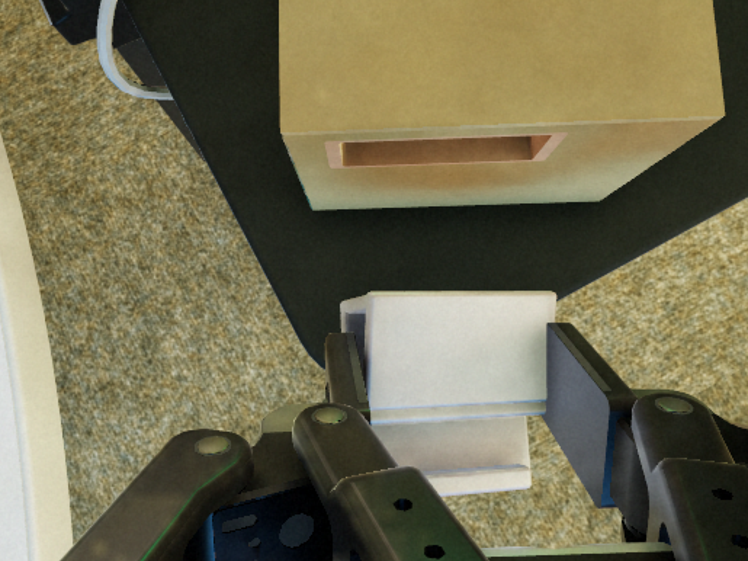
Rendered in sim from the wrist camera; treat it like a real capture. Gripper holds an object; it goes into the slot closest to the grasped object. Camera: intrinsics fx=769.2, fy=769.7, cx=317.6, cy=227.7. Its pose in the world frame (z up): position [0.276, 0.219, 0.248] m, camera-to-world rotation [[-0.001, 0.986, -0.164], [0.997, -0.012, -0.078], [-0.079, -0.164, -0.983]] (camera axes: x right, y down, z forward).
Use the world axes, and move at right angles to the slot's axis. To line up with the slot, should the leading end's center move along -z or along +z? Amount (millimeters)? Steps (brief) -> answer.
Move right ≈ 0.1 mm, along [-0.02, 1.00, 0.09]
Move to the far side ≈ -3.9 mm, along [0.00, 0.09, -1.00]
z: 0.1 × 0.09 + -3.9 × -1.0 = 3.9 mm
=> 3.9 mm +z
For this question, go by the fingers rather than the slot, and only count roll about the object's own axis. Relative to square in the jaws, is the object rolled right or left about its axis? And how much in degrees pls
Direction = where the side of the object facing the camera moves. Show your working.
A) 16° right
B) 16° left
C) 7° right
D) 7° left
Across its leading end, its midline runs from (353, 295) to (532, 294)
Square in the fingers, that would run from (348, 297) to (544, 291)
So it's rolled about 16° right
=> A
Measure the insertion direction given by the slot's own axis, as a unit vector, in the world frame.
[-1.00, -0.02, 0.00]
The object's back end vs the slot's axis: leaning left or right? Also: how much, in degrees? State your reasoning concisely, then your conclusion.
Leading end at (446, 294)
30 mm back along its center line: (455, 436)
If it were straight, that would be at (453, 436)
The difference has a component of 2.0 px right
At about 4.79 px/mm, that's 2.0 / 4.79 = 0.4 mm
Its back end leans asin(0.4 / 30) = 1° that way, so its leading end points left
=> 1° right
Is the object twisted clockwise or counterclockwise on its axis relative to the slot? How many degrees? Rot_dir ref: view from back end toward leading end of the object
21° clockwise
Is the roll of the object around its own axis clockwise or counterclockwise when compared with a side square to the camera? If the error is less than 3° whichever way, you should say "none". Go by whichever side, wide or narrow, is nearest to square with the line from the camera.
clockwise
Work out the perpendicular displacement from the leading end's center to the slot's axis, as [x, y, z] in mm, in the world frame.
[0.0, -0.2, 3.9]
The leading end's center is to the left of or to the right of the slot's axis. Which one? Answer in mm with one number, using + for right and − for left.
-0.1
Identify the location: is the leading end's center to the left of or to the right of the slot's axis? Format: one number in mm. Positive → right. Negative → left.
-0.1
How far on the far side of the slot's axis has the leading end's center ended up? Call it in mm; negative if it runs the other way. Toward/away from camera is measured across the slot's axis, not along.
+3.9
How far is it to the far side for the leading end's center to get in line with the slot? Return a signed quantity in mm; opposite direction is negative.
-3.9
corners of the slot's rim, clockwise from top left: (338, 142), (552, 134), (532, 160), (342, 166)
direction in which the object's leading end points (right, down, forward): [-0.03, -0.98, 0.17]
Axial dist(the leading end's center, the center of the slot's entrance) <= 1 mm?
no
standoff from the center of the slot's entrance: 31.0 mm
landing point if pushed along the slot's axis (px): (440, 156)
